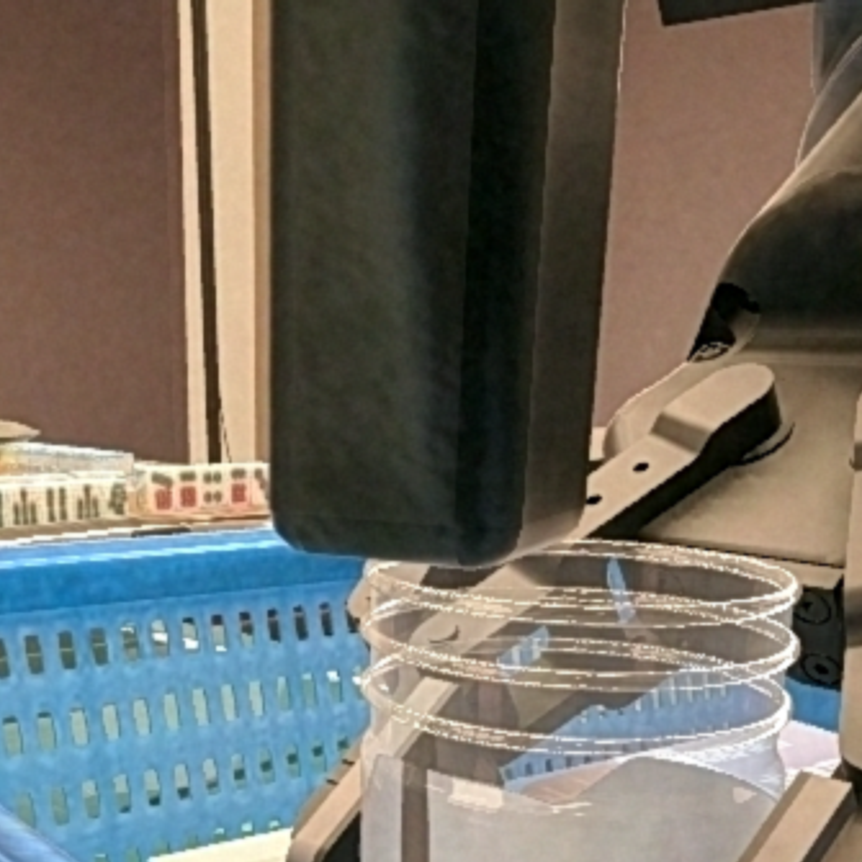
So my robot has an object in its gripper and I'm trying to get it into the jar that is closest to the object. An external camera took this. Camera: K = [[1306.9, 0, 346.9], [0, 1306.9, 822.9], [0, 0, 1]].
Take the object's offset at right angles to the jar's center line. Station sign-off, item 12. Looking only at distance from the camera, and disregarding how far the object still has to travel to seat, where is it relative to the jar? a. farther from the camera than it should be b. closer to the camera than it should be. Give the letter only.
b
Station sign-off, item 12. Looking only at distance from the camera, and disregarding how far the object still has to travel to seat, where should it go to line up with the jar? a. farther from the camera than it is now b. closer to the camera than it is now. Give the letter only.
a
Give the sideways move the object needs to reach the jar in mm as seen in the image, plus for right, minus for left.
+18 mm
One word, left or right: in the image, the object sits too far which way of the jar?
left
